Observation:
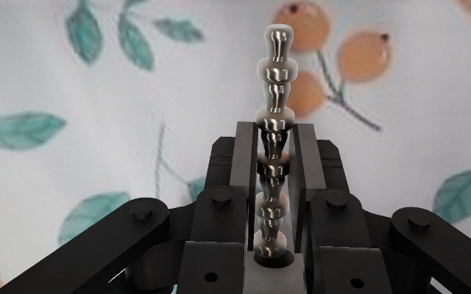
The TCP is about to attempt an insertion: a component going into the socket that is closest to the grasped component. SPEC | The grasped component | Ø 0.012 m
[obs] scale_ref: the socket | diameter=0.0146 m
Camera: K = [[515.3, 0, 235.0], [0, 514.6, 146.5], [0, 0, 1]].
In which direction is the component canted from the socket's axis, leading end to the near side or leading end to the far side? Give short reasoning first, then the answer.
Leading end at (268, 249)
50 mm back along its center line: (275, 118)
If it were straight, that would be at (271, 112)
The difference has a component of 5.1 px to the near side
At about 0.82 px/mm, that's 5.1 / 0.82 = 6.2 mm
Its rear end leans asin(6.2 / 50) = 7° that way, so its leading end points to the far side
So: Far side
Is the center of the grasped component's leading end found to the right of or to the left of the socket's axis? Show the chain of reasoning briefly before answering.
Leading end at (268, 249), socket at (274, 257)
Gap along the axis ≈ 3.9 mm
Pushed straight in, it lands at (268, 259)
Its miss has a component of 5.4 px left
Scale that way ≈ 2.82 px/mm
Offset = 5.4 / 2.82 = 1.9 mm
So: Left
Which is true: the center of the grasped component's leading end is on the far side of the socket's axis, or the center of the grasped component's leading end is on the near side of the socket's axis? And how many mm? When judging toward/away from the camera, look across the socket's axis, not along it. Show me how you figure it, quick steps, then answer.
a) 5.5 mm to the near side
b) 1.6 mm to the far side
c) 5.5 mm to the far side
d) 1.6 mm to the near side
Leading end at (268, 249), socket at (274, 257)
Gap along the axis ≈ 3.9 mm
Pushed straight in, it lands at (268, 259)
Its miss has a component of 2.3 px to the near side
Scale that way ≈ 1.47 px/mm
Offset = 2.3 / 1.47 = 1.6 mm
So: d
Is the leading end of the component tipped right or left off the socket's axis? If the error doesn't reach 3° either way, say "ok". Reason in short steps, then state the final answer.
Leading end at (268, 249)
50 mm back along its center line: (275, 118)
If it were straight, that would be at (271, 112)
The difference has a component of 4.0 px right
At about 3.18 px/mm, that's 4.0 / 3.18 = 1.3 mm
Its rear end leans asin(1.3 / 50) = 1° that way, so its leading end points left
So: ok
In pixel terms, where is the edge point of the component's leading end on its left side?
(251, 249)
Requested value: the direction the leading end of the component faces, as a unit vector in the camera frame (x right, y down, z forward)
[-0.01, 0.90, 0.44]
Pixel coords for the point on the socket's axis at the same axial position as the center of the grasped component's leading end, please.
(274, 247)
